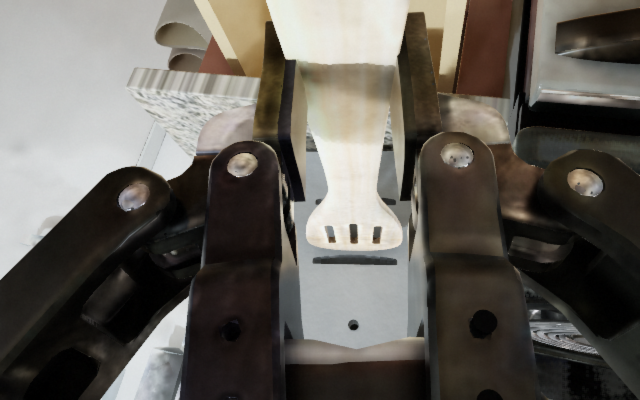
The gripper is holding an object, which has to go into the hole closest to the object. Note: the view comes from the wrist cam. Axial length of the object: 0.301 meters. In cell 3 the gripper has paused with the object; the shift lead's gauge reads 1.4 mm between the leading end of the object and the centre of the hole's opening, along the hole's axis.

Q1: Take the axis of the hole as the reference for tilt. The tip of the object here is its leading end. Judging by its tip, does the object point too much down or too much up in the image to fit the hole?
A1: up

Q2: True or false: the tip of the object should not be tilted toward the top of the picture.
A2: True

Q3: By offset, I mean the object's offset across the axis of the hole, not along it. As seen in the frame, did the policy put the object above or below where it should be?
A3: Above

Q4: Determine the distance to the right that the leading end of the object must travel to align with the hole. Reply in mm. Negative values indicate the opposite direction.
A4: -0.3

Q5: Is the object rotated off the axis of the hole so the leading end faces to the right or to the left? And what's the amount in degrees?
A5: left, 1 degree

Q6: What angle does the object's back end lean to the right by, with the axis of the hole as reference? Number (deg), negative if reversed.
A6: +1
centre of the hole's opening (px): [354, 259]
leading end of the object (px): [354, 248]
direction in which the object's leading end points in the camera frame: [0.08, 0.29, 0.95]
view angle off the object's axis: 11 degrees
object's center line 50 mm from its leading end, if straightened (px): [351, 225]
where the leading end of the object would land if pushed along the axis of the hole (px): [354, 248]
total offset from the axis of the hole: 7.5 mm
